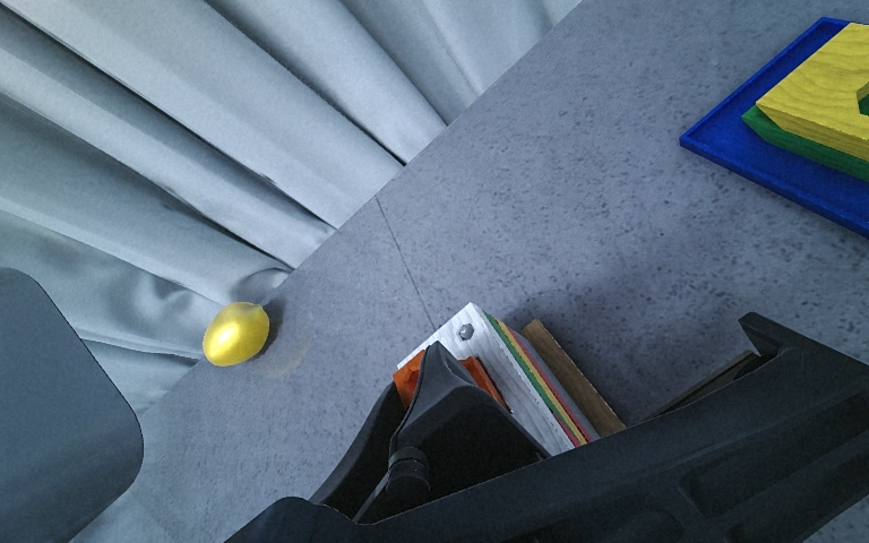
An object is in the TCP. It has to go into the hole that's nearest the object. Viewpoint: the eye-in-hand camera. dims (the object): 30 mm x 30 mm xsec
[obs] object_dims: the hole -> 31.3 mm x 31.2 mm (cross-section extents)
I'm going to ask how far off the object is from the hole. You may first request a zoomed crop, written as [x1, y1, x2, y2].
[350, 330, 530, 510]
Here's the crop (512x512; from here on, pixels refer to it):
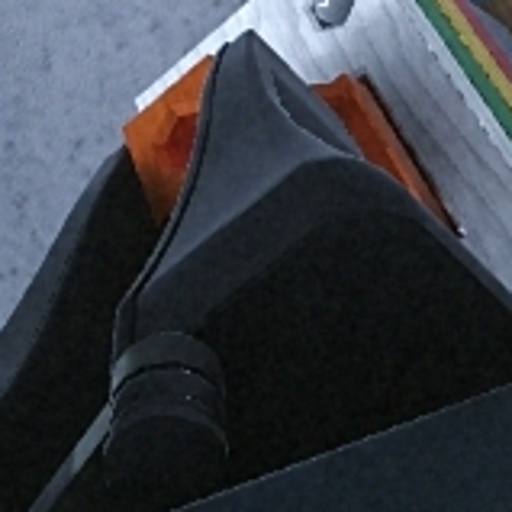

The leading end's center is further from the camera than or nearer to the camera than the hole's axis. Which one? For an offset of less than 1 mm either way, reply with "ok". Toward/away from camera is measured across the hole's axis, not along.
nearer

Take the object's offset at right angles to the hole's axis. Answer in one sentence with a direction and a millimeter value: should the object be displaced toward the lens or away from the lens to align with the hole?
It should be displaced 3.6 mm away from the lens.

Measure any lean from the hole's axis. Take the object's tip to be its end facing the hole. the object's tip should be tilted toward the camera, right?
no

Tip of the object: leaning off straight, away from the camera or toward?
Toward

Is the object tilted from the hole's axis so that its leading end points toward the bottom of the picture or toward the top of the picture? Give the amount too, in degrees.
down, 6.8°

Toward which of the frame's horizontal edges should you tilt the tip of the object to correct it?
Toward the top edge
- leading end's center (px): (338,214)
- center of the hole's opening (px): (336,202)
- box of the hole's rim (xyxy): [229, 67, 462, 349]
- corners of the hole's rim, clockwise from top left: (229,176), (362,67), (462,233), (307,349)
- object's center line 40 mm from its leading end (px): (187,139)
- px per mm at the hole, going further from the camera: 5.3
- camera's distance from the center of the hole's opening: 18.2 cm
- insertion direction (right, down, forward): [0.56, 0.39, 0.73]
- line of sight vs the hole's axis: 30.4°
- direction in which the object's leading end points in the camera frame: [0.57, 0.50, 0.65]
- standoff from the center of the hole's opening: 4.6 mm
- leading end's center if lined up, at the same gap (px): (322,198)
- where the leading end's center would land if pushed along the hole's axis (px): (353,218)
